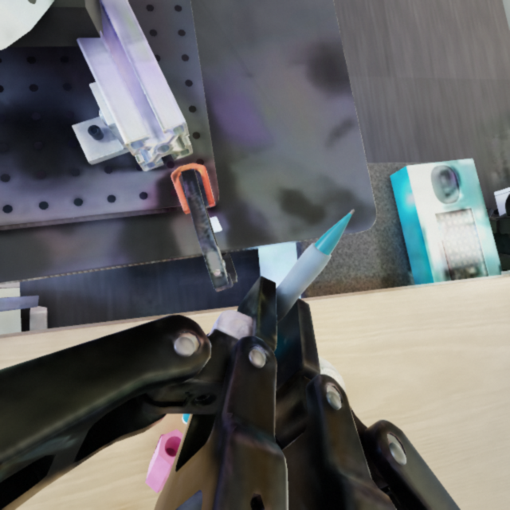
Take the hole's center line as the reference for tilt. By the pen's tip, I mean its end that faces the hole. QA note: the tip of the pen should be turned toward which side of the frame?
Right
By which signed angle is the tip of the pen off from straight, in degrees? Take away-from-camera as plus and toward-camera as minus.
+2.0°
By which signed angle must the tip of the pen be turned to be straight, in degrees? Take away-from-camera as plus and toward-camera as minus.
-2.0°
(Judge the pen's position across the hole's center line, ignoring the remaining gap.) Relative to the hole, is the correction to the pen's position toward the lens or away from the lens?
Away from the lens
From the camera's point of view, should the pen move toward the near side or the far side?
Toward the far side.
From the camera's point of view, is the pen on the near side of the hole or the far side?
The near side.
